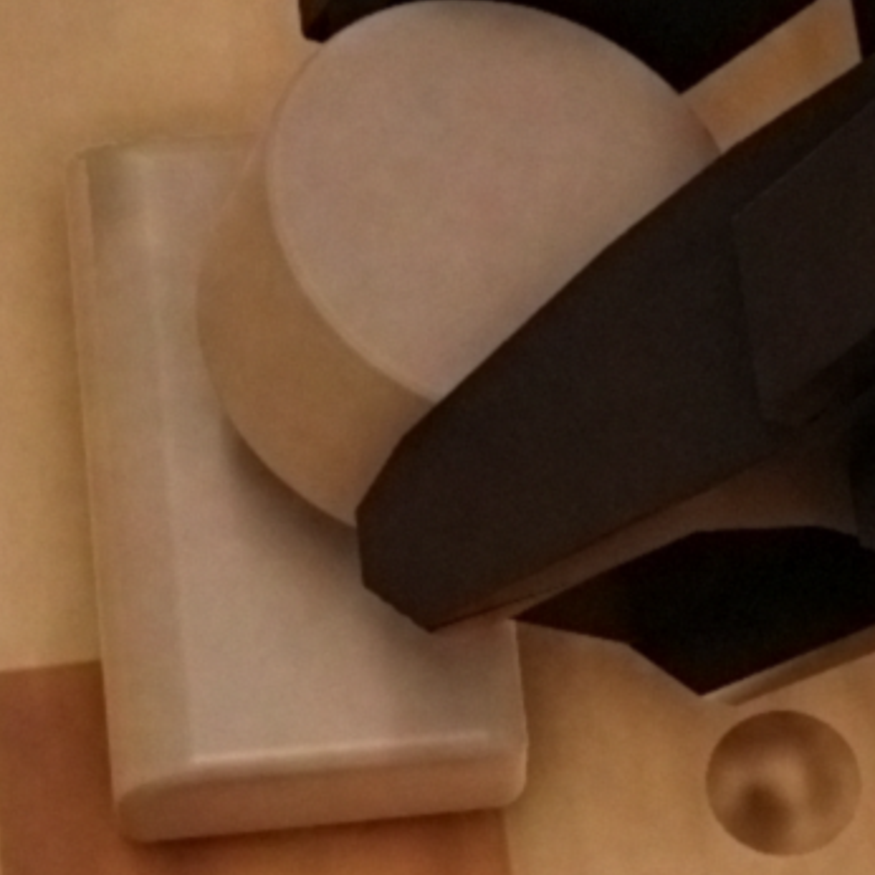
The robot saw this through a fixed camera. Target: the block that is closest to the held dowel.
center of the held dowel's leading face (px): (432, 344)
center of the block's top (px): (302, 433)
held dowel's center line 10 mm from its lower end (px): (488, 249)
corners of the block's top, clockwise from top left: (88, 133), (452, 105), (525, 746), (142, 783)
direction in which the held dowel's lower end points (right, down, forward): [-0.40, 0.50, 0.77]
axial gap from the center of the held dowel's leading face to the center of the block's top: 0.010 m
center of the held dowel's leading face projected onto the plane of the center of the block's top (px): (431, 422)

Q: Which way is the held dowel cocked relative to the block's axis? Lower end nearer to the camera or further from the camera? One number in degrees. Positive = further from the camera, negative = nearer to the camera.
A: -6.0

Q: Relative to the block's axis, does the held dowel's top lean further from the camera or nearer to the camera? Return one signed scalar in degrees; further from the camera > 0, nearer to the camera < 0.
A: 6.0

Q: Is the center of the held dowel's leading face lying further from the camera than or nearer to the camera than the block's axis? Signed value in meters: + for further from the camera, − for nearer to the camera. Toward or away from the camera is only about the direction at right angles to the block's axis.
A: 0.001

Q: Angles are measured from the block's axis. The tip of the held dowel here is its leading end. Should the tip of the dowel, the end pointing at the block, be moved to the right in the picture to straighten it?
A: Yes

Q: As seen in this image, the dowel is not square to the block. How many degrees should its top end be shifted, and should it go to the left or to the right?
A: 17.2 degrees, to the left
